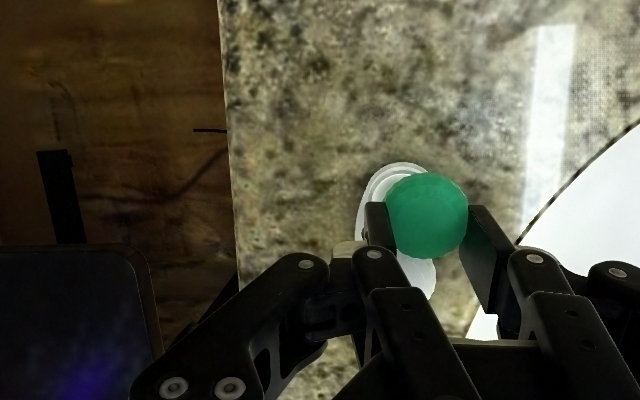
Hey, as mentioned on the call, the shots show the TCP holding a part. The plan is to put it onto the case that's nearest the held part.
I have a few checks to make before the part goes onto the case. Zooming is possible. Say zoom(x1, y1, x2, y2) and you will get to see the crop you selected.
zoom(330, 110, 540, 320)
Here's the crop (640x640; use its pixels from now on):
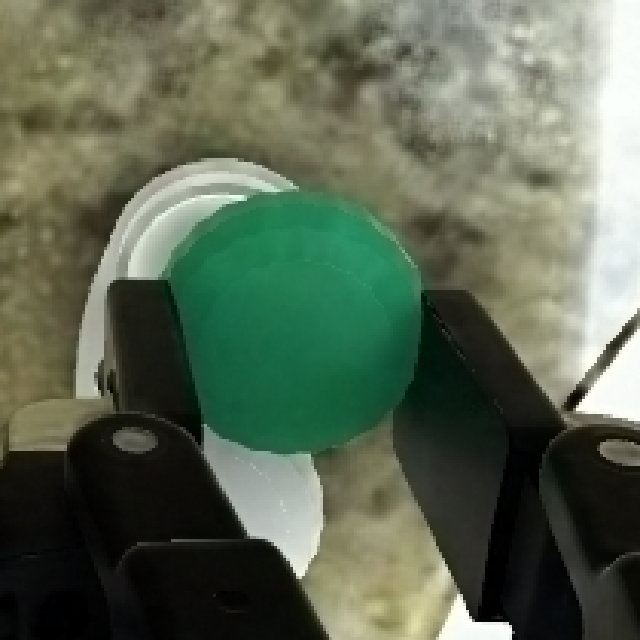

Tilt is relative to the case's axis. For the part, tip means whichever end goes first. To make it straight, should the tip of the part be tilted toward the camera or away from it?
The tip should be tilted 7° away from the camera.

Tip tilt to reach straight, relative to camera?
7° away from the camera.

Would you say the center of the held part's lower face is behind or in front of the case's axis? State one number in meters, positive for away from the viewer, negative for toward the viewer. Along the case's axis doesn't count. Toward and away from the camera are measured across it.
0.0021

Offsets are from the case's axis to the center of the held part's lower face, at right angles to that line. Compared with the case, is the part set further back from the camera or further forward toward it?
Further back

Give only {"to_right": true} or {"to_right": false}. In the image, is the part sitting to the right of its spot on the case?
{"to_right": true}
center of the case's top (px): (220, 285)
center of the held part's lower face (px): (284, 314)
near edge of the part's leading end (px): (263, 190)
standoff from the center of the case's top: 0.0102 m
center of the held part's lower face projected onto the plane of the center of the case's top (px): (278, 291)
